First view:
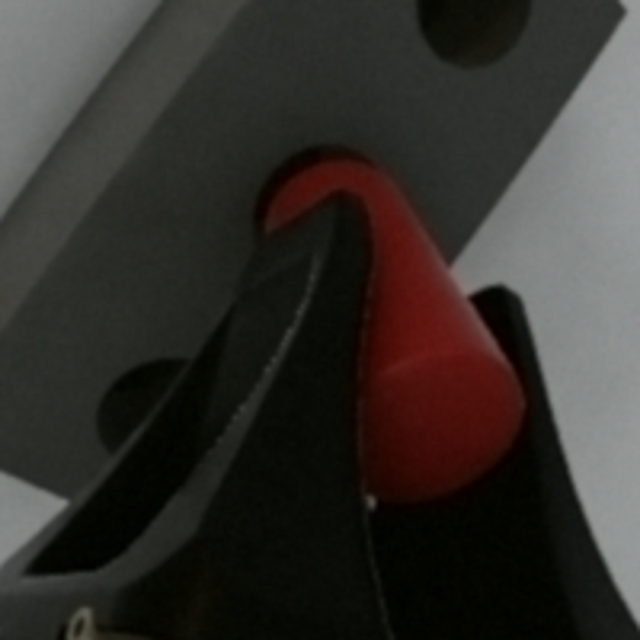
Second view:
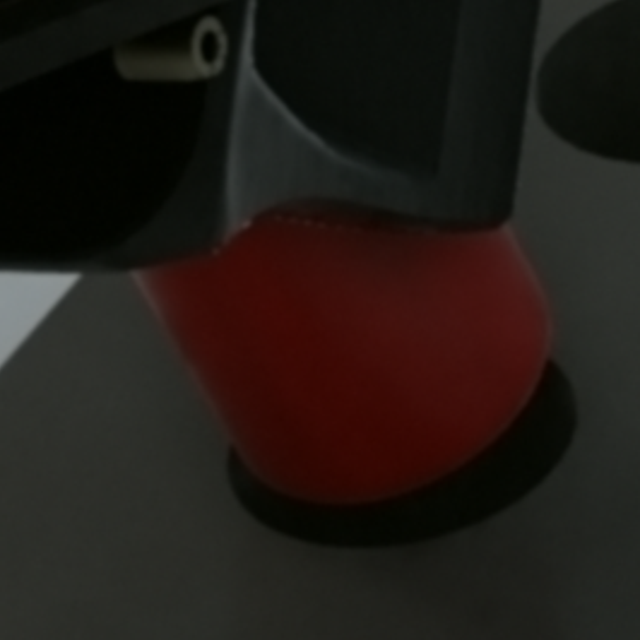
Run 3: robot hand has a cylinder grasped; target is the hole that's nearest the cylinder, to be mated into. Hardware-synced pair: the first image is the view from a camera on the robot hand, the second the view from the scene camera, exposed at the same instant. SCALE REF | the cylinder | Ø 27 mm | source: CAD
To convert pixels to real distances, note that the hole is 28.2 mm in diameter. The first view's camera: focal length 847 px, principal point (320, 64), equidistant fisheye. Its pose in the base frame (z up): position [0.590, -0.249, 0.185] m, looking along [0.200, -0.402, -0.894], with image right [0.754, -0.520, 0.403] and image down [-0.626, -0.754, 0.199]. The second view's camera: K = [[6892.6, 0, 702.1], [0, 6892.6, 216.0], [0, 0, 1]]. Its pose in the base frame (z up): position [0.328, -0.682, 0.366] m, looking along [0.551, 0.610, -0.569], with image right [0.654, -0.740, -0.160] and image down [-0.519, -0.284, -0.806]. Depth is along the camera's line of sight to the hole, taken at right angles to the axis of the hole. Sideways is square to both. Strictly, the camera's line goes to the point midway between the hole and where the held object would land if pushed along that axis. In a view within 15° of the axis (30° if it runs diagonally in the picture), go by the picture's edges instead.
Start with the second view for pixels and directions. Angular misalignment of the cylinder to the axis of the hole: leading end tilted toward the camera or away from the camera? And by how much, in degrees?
6 deg away

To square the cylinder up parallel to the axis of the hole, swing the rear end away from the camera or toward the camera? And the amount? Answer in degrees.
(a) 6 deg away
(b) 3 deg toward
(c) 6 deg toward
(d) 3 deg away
a

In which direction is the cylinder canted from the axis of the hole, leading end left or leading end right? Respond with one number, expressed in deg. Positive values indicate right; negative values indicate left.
12

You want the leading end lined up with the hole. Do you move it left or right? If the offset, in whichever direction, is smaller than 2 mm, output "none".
none
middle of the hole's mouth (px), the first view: (321, 213)
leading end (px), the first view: (335, 224)
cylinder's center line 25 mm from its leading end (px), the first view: (366, 295)
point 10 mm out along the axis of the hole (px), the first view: (342, 232)
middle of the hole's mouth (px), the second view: (402, 436)
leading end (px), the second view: (395, 381)
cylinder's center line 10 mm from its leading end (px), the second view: (347, 295)
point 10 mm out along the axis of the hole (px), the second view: (378, 335)
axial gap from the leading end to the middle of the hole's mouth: 5 mm
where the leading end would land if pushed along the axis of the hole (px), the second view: (408, 436)
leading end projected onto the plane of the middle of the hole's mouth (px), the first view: (323, 214)
